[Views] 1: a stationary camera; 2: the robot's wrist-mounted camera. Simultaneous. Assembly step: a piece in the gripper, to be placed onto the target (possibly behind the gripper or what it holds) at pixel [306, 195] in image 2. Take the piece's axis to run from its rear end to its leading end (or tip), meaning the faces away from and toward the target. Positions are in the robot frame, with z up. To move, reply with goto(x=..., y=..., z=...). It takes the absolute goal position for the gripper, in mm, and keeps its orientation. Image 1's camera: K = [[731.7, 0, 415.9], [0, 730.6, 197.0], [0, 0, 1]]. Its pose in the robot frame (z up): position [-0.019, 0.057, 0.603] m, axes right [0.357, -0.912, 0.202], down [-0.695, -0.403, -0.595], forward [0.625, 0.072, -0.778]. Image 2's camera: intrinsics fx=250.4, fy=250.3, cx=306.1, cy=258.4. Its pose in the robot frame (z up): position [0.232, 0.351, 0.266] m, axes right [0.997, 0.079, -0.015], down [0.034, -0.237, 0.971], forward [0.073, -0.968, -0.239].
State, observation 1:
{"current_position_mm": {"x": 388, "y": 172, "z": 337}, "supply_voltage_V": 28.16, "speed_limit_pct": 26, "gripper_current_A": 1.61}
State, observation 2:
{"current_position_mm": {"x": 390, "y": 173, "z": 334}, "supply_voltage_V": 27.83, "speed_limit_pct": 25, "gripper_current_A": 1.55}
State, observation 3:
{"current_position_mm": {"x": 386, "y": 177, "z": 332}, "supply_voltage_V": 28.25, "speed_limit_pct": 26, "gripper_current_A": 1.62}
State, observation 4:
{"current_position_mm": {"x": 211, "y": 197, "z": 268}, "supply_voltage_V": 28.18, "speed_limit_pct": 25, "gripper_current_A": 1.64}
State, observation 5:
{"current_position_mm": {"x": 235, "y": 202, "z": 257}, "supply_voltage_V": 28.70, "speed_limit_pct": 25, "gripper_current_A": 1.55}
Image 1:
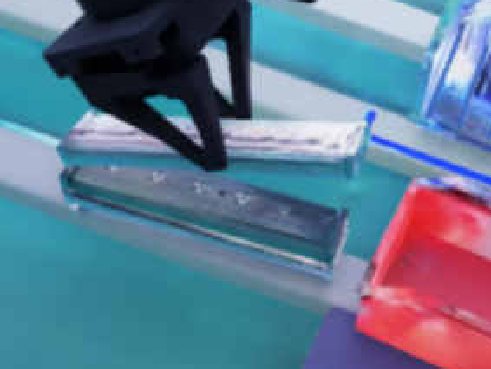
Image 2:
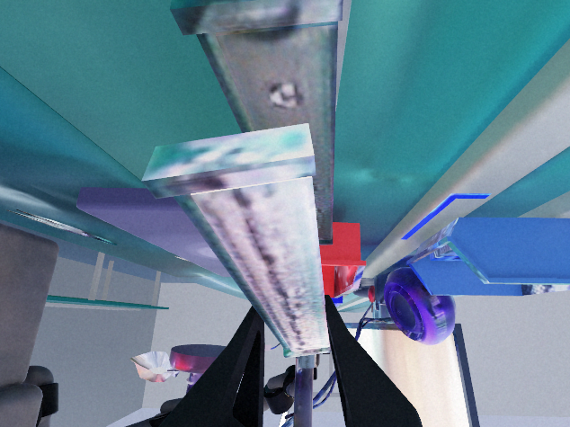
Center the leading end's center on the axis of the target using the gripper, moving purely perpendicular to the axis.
goto(x=243, y=211, z=257)

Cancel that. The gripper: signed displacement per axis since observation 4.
{"x": 24, "y": 5, "z": -11}

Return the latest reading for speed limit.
25%
